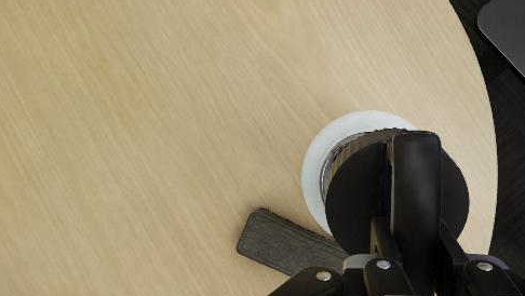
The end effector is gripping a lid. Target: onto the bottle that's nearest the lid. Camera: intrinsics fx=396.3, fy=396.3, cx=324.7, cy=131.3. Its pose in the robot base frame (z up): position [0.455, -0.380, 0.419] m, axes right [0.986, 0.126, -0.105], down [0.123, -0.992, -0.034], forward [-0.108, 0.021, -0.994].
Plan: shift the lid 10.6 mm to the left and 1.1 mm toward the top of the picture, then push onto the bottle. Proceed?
Not yet. Tilt the lid's back end 5 deg to the left and 18 deg toward the top of the picture, pivoting on its leading end. Then make that move, and push it straight on.

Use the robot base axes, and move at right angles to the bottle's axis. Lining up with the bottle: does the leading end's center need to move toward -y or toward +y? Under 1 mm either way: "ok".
ok

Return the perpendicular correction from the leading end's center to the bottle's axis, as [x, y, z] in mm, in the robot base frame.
[-10.7, -0.2, 0.0]

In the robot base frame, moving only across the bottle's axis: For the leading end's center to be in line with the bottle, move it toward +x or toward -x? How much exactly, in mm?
-x, 10.7 mm

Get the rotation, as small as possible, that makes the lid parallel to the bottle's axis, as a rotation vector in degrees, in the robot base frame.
[-17, -7, 0]

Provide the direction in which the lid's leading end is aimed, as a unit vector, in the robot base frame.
[-0.12, 0.29, -0.95]
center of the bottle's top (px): (370, 184)
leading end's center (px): (390, 189)
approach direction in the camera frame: [0.10, 0.03, 0.99]
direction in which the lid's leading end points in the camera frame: [0.02, -0.27, 0.96]
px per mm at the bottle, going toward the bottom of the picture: 1.8

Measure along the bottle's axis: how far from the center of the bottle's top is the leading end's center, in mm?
Unclear when looking along the axis: roughly 8 to 32 mm. A look from the side would help.
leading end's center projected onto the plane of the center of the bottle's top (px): (389, 186)
